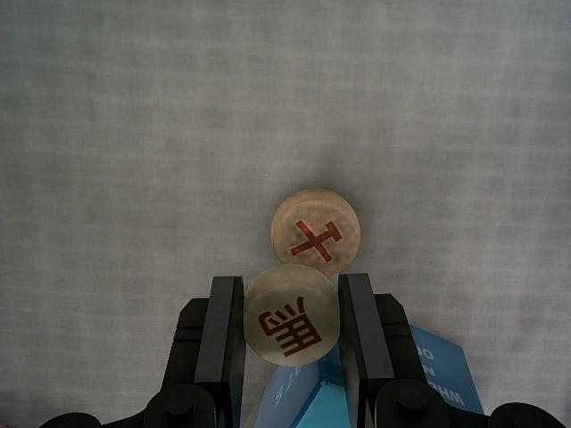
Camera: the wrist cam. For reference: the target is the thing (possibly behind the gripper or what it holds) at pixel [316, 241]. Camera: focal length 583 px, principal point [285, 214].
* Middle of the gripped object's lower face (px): [291, 303]
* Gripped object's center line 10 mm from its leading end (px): [291, 325]
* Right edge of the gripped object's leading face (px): [338, 300]
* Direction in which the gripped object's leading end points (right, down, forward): [-0.01, -0.39, 0.92]
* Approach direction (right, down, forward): [-0.01, -0.39, 0.92]
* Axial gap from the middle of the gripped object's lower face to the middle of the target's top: 16 mm
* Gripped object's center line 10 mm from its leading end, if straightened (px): [291, 325]
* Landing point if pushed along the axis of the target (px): [290, 274]
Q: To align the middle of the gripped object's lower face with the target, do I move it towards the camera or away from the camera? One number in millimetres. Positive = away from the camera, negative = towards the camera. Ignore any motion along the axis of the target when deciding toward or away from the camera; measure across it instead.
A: -10
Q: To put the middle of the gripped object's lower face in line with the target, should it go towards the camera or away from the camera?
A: Towards
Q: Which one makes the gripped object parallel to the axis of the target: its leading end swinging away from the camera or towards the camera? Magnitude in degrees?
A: 0 deg
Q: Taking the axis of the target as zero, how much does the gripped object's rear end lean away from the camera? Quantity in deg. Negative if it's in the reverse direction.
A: 0
